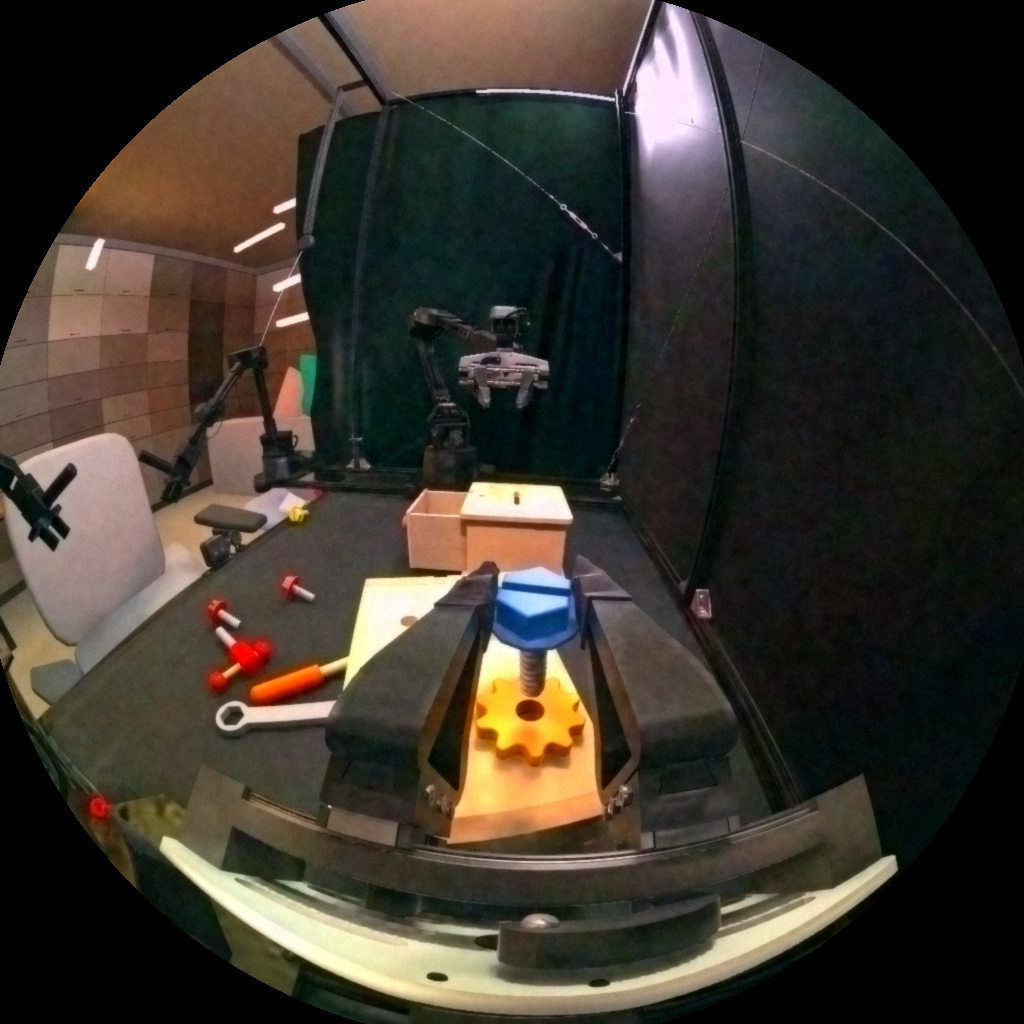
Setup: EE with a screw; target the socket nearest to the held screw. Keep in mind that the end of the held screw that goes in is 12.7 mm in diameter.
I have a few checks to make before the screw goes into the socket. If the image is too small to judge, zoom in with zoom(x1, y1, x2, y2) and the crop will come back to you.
zoom(460, 610, 620, 770)
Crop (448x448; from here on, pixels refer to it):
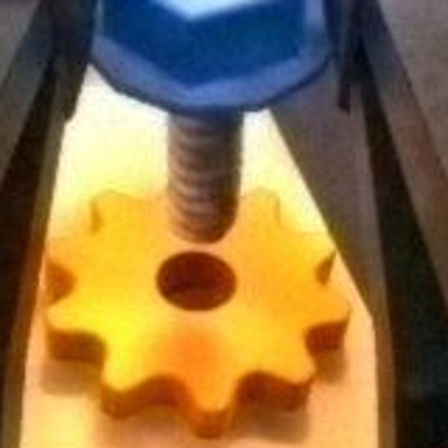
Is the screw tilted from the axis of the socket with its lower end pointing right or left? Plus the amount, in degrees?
3° right
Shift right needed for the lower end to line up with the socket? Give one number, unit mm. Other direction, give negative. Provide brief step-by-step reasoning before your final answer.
Lower end at [202, 217], socket at [196, 280]
Gap along the axis ≈ 16.7 mm
Pushed straight in, it lands at [194, 280]
Its miss has a component of 2.1 px left
Scale that way ≈ 5.9 px/mm
Offset = 2.1 / 5.9 = 0.4 mm
Answer: 0.4
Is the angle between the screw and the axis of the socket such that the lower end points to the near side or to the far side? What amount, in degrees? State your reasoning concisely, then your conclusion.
Lower end at [202, 217]
30 mm back along its center line: [205, 97]
If it were straight, that would be at [219, 78]
The difference has a component of 18.5 px to the near side
At about 4.52 px/mm, that's 18.5 / 4.52 = 4.1 mm
Its top leans asin(4.1 / 30) = 8° that way, so its lower end points to the far side
Answer: 8° to the far side
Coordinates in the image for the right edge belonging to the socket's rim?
[236, 284]
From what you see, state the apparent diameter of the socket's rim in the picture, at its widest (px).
80
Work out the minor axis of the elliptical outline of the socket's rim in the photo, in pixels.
59
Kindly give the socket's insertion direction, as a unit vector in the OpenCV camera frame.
[-0.05, 0.94, 0.35]
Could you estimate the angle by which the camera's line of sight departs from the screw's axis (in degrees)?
35
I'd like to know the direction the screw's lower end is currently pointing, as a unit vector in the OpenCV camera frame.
[0.02, 0.88, 0.47]
